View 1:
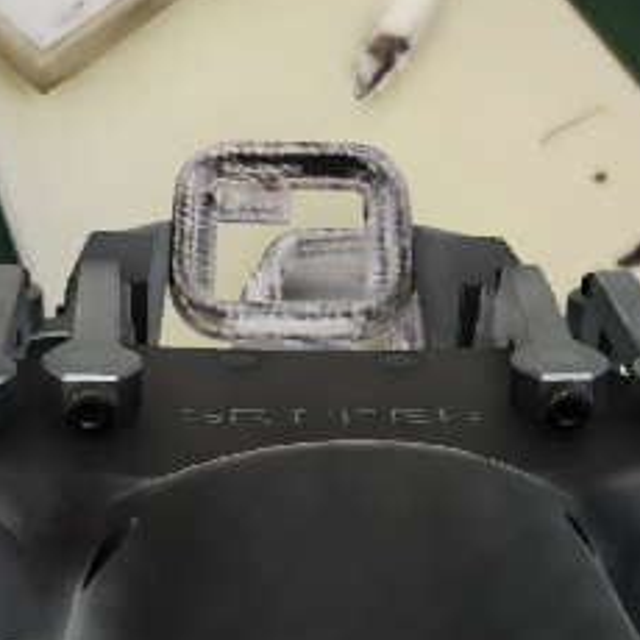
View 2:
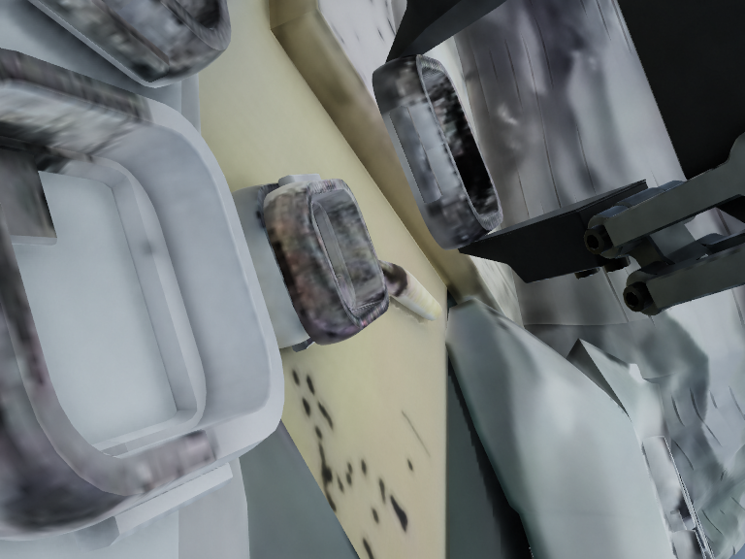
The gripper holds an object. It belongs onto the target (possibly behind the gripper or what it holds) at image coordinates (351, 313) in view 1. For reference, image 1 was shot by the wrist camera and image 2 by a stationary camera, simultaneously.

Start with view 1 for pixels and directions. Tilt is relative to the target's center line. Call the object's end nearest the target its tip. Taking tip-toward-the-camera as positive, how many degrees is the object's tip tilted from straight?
-4 degrees
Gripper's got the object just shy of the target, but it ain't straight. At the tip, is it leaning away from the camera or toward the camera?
Away
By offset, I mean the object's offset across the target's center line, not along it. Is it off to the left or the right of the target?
left
